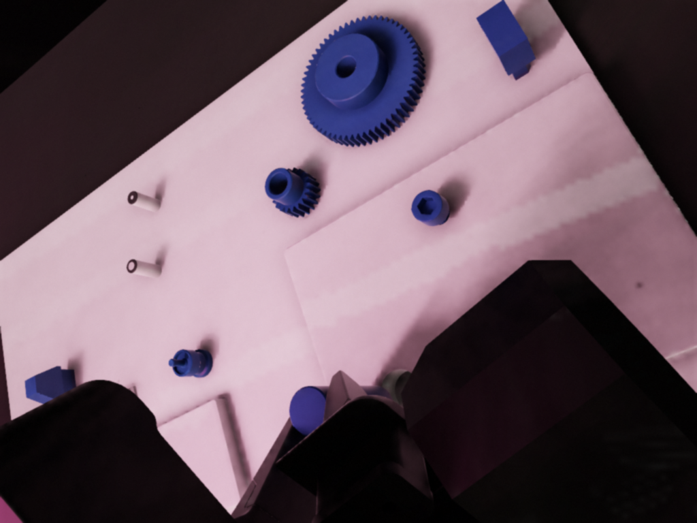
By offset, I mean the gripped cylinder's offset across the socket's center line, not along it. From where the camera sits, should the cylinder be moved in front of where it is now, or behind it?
in front
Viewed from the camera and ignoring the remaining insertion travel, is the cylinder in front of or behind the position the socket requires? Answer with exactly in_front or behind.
behind
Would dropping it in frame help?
No
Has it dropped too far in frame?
Yes
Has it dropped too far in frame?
Yes
